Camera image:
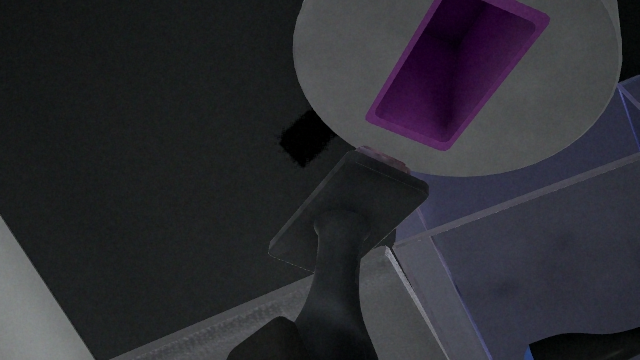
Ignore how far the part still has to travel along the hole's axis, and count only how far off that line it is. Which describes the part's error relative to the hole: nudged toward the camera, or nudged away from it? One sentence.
It's nudged away from the camera.
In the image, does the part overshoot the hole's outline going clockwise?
Yes.
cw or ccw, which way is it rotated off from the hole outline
cw
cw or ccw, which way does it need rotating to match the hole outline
ccw
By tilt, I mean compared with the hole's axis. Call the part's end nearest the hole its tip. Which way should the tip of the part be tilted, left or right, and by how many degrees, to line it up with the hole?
Right, 5 degrees
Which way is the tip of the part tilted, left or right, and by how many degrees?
Left, 5 degrees
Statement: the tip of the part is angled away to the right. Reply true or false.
false
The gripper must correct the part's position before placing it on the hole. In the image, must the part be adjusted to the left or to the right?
To the right
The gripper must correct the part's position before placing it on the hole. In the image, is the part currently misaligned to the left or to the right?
To the left
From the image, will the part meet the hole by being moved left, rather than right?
No
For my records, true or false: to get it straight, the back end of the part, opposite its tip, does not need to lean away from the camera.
False
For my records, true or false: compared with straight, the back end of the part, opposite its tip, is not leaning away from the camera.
True
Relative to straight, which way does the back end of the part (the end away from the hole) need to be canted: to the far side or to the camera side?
Far side
